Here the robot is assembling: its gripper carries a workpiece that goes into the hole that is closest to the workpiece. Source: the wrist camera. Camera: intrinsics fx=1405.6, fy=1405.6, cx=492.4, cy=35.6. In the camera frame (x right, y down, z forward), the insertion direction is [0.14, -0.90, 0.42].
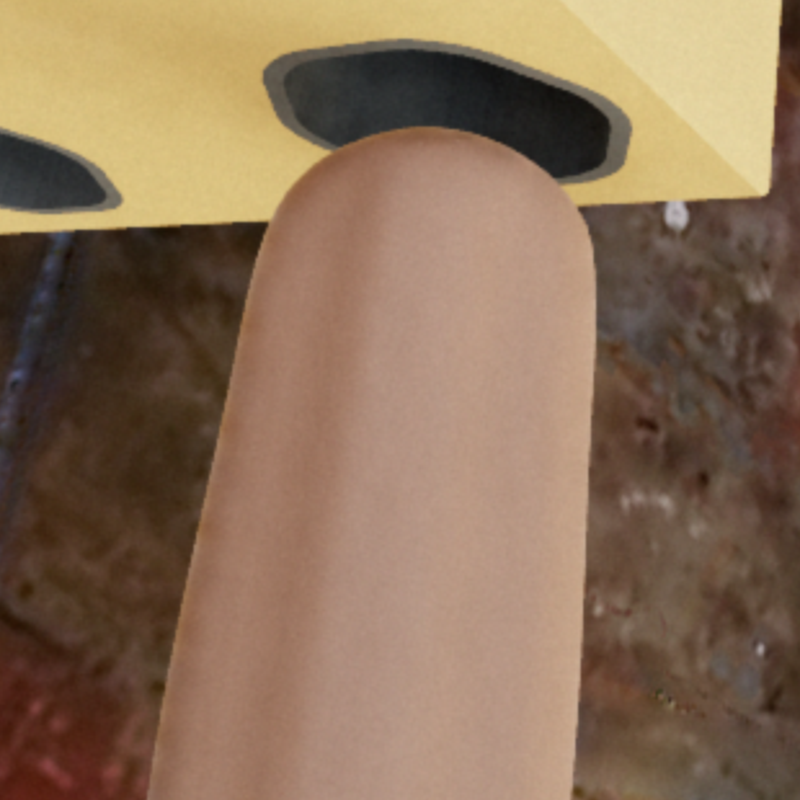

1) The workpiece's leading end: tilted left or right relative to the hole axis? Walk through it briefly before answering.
Leading end at [441, 177]
50 mm back along its center line: [372, 755]
If it were straight, that would be at [343, 758]
The difference has a component of 27.2 px right
At about 12.84 px/mm, that's 27.2 / 12.84 = 2.1 mm
Its tail end leans asin(2.1 / 50) = 2° that way, so its leading end points left
Answer: Left

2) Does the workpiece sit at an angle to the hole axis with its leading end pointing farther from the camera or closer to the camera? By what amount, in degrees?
Farther, 11 deg
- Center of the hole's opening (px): [447, 122]
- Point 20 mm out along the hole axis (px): [413, 324]
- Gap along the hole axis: 5.6 mm
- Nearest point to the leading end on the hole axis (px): [438, 176]
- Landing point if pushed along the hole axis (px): [450, 123]
